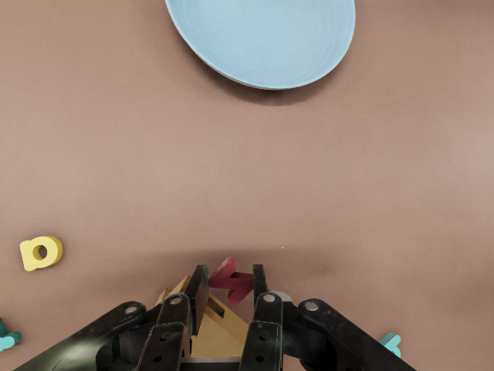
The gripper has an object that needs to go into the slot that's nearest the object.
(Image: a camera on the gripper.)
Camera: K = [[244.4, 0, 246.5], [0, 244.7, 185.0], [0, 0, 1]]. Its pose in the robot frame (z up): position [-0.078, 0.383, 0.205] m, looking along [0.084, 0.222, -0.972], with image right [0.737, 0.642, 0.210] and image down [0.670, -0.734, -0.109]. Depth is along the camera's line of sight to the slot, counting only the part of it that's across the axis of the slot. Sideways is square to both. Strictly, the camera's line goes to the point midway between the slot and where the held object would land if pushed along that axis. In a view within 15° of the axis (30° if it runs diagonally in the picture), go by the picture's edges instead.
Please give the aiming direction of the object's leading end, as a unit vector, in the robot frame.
[0.01, -0.94, -0.33]

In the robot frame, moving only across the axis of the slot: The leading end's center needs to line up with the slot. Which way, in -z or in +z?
-z

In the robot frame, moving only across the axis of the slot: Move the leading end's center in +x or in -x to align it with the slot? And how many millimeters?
+x, 3.0 mm

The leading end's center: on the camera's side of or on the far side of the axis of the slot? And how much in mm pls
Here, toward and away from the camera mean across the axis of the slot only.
Camera's side, 9.5 mm

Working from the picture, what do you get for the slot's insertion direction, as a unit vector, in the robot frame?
[0.00, -0.94, -0.35]

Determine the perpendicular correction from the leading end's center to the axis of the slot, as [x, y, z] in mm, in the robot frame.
[3.0, 3.2, -8.5]
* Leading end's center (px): (220, 293)
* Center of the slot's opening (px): (210, 303)
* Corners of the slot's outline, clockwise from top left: (198, 287), (224, 309), (223, 318), (195, 295)
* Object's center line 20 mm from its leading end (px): (240, 271)
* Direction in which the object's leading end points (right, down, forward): [-0.67, 0.73, 0.12]
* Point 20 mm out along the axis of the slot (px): (229, 283)
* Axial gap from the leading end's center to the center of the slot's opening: 15.6 mm
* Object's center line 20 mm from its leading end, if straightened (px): (241, 272)
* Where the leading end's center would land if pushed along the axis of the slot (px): (204, 308)
